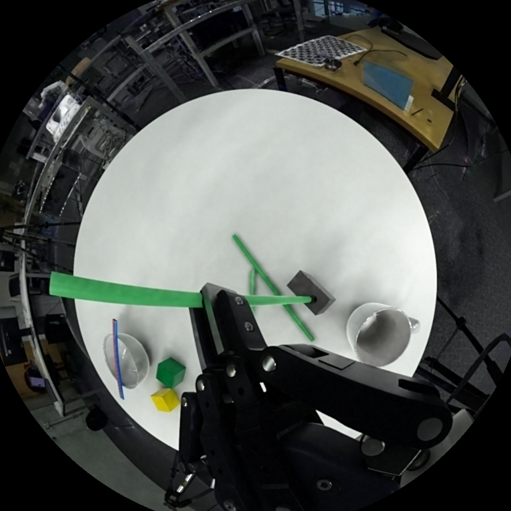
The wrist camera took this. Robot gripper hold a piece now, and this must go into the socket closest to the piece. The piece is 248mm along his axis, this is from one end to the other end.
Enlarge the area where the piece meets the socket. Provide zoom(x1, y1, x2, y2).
zoom(230, 260, 330, 360)
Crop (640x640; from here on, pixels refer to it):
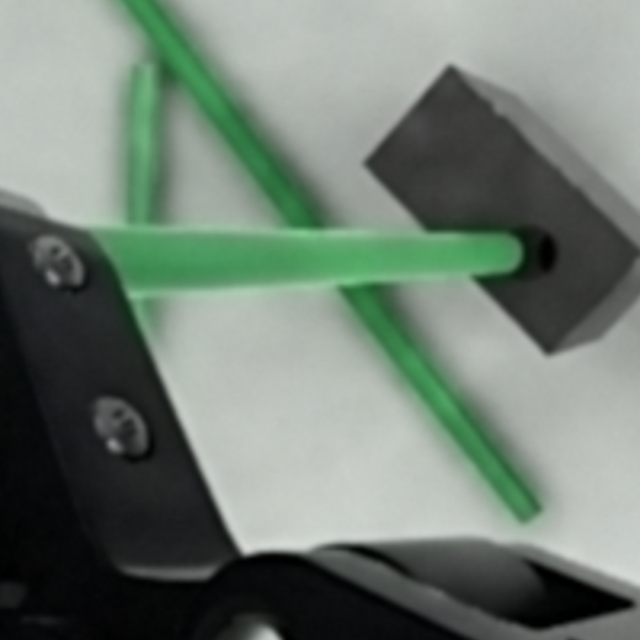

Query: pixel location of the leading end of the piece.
[503, 253]

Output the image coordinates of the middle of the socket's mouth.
[527, 253]

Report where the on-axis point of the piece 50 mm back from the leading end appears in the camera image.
[414, 257]

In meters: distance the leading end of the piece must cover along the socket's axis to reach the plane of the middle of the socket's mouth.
Unclear from this far: about 0.0000 to 0.0250 m. A closer look would help.

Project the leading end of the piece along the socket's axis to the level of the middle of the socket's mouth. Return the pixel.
[509, 253]

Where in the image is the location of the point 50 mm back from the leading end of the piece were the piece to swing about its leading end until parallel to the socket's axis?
[420, 252]

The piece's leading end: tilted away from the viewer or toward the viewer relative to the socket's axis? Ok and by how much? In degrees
Toward, 1.3 degrees

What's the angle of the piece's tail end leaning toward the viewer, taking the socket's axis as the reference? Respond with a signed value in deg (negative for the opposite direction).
-1.3

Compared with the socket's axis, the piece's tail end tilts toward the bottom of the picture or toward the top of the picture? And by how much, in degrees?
Down, 0.9 degrees

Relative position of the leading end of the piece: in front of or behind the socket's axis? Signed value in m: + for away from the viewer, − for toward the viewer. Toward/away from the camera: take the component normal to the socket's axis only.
0.0041

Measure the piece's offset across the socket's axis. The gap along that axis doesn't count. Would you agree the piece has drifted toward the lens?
No
